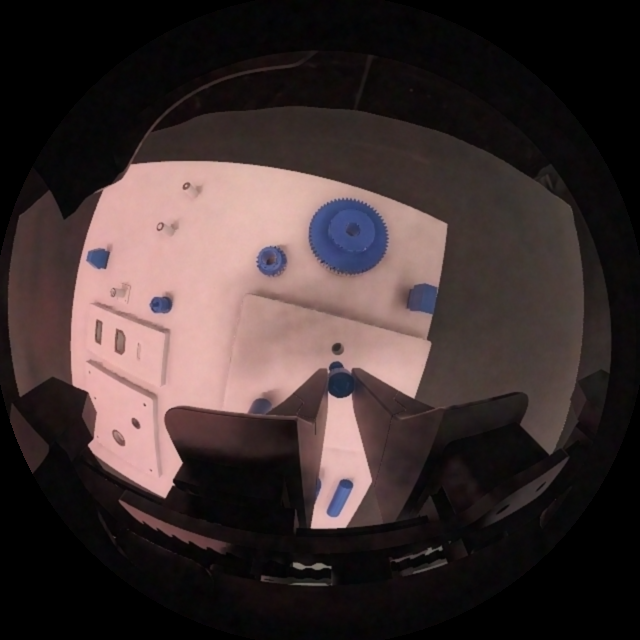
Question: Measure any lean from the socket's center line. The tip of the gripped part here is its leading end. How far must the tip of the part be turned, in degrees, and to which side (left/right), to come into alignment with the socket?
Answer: 3 degrees, left

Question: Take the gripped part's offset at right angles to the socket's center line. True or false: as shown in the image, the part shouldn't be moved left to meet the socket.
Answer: True

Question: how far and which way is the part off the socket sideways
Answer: 6 mm left

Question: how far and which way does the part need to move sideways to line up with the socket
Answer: 6 mm right

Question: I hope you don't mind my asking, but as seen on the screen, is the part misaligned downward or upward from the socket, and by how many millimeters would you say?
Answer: Downward, 4 mm

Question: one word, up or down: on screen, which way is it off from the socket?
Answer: down
